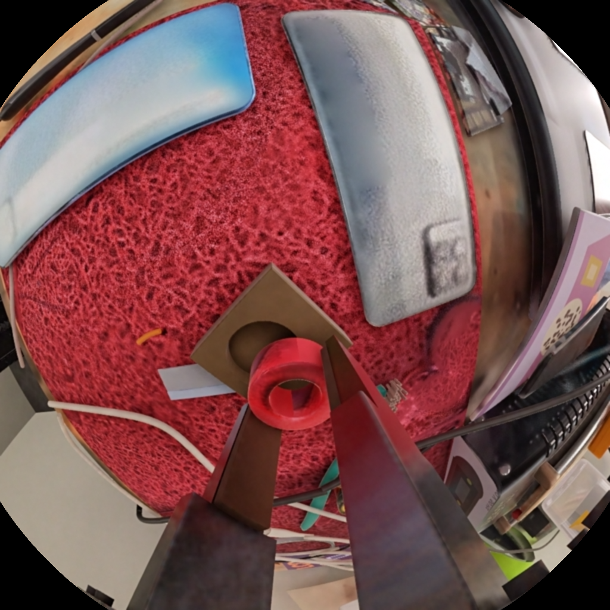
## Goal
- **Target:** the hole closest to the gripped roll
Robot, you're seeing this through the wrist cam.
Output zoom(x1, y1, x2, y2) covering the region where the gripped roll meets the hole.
zoom(170, 260, 370, 460)
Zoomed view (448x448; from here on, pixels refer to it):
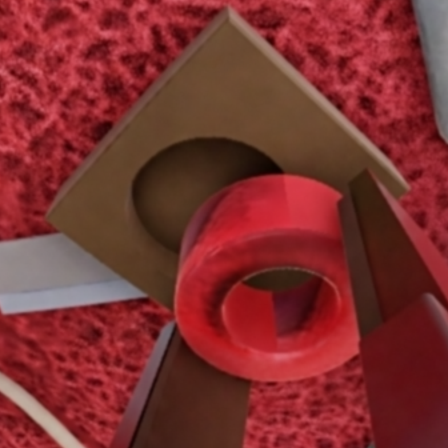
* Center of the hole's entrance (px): (211, 217)
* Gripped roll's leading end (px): (275, 253)
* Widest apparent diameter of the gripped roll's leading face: 186 px
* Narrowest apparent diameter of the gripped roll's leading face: 147 px
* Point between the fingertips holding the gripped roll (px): (291, 292)
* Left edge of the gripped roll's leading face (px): (182, 259)
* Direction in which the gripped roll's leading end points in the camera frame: [-0.11, -0.37, 0.92]
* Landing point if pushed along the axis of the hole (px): (268, 218)
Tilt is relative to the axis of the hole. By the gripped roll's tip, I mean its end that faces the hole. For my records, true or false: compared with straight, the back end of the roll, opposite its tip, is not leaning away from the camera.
False
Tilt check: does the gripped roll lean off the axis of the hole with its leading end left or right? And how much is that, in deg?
2.7° right
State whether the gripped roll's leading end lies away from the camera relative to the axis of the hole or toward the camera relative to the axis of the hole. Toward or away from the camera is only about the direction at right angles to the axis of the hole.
Away
